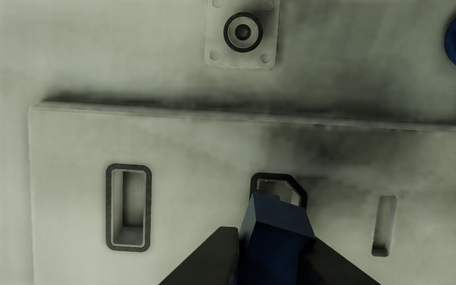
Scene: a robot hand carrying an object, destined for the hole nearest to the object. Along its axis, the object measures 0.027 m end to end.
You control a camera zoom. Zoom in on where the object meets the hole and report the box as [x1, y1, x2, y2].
[180, 135, 330, 285]
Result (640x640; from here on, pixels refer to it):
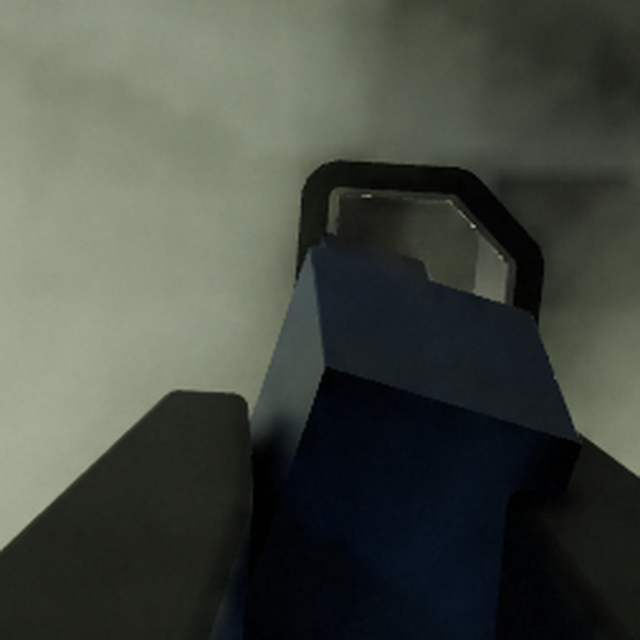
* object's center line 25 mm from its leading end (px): (377, 592)
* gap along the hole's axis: 2 mm
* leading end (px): (345, 383)
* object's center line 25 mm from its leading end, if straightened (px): (376, 601)
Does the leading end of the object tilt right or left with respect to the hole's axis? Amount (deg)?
left, 0.4°
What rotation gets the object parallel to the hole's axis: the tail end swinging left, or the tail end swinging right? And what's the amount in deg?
left, 0.4°
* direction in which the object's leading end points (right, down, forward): [0.00, -0.23, 0.97]
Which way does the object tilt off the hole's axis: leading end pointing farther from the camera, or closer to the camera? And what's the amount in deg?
farther, 0.9°
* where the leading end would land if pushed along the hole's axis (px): (343, 366)
